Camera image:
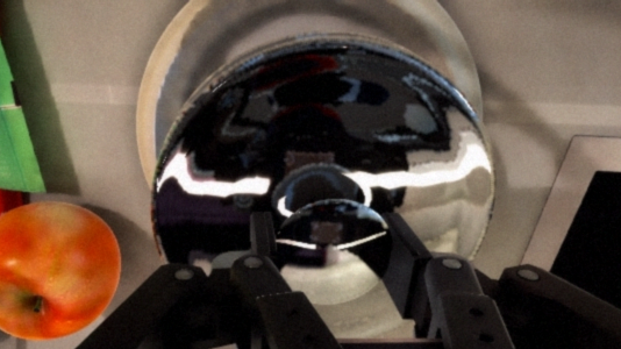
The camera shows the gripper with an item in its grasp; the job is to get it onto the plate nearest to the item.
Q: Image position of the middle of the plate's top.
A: [304, 154]
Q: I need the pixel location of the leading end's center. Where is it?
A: [316, 205]
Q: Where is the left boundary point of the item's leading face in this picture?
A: [158, 216]
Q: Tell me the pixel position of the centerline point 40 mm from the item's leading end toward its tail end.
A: [331, 256]
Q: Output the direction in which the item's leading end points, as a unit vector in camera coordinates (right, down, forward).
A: [-0.01, -0.51, 0.86]
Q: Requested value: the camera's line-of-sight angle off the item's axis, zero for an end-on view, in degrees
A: 26°
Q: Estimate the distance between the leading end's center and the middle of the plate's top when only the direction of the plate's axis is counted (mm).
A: 28.4 mm
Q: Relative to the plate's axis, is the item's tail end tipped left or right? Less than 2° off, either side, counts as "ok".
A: Right
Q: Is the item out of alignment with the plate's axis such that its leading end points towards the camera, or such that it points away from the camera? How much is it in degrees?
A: Away, 2°
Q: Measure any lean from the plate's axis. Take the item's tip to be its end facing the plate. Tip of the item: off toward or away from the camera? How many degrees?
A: Away, 2°
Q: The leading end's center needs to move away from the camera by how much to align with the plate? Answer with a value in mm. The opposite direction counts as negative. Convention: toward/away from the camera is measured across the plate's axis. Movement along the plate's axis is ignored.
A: -10.8
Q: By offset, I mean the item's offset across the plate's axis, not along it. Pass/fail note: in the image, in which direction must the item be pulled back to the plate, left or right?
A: Left
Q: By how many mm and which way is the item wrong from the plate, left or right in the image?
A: 4.8 mm right
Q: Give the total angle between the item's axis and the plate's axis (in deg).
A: 7°
